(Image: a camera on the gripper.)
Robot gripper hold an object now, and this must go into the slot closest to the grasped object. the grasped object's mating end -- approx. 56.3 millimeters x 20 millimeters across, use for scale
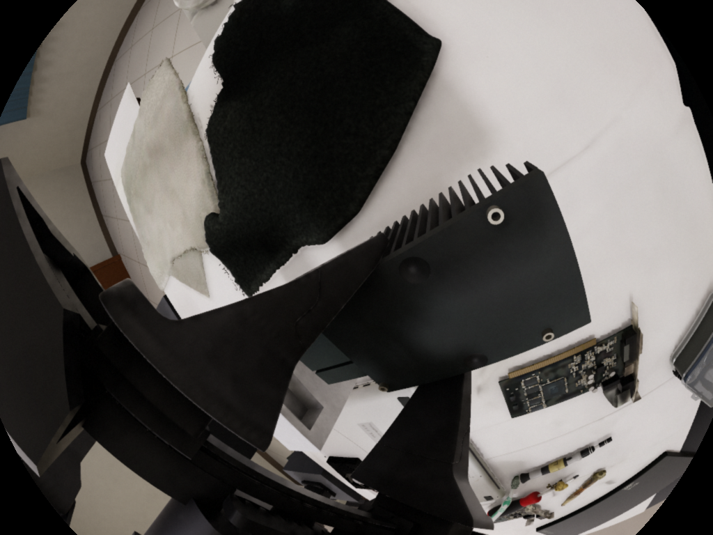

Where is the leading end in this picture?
(302, 343)
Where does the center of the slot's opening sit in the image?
(290, 390)
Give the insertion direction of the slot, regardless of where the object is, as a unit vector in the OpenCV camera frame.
[-0.76, 0.43, 0.48]
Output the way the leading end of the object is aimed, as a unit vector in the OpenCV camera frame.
[-0.72, 0.43, 0.54]
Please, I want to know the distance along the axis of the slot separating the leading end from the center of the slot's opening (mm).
28.8
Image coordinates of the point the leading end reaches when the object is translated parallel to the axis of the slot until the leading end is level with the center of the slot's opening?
(274, 354)
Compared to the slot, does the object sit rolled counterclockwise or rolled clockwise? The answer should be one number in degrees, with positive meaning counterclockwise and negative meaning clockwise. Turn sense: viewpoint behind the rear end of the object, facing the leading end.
+10
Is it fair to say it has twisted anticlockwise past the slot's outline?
Yes
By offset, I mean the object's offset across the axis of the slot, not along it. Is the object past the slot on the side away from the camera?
No
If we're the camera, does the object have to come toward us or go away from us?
away from us
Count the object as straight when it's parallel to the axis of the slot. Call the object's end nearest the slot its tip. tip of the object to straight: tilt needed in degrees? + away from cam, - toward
-4°
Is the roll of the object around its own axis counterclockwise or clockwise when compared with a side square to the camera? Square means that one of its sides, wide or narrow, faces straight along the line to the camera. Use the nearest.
counterclockwise
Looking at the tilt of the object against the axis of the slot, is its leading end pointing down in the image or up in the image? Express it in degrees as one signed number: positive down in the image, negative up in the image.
0
